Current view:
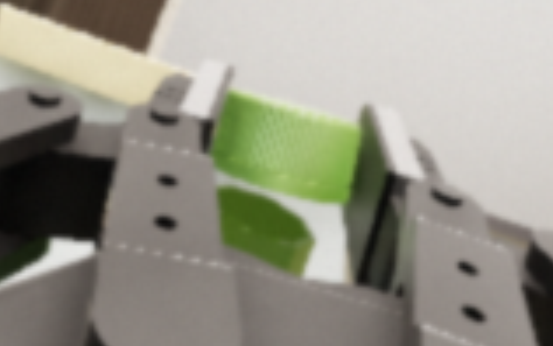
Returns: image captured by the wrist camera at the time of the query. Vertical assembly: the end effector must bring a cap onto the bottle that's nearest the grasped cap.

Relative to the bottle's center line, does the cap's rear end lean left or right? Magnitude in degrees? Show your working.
Leading end at (276, 180)
10 mm back along its center line: (288, 133)
If it were straight, that would be at (294, 136)
The difference has a component of 6.5 px left
At about 4.81 px/mm, that's 6.5 / 4.81 = 1.4 mm
Its rear end leans asin(1.4 / 10) = 8° that way, so its leading end points right
Answer: 8° left
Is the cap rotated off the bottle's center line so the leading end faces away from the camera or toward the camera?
toward
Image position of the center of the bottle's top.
(260, 213)
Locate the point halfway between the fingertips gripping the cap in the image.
(287, 136)
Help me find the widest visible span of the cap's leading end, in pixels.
145
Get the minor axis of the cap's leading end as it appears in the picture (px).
21
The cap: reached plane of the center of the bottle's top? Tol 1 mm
no
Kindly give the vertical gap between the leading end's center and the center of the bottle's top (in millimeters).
7.1
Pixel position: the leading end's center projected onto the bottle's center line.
(272, 181)
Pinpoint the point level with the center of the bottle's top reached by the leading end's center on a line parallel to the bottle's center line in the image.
(264, 212)
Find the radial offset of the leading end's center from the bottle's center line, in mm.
1.9
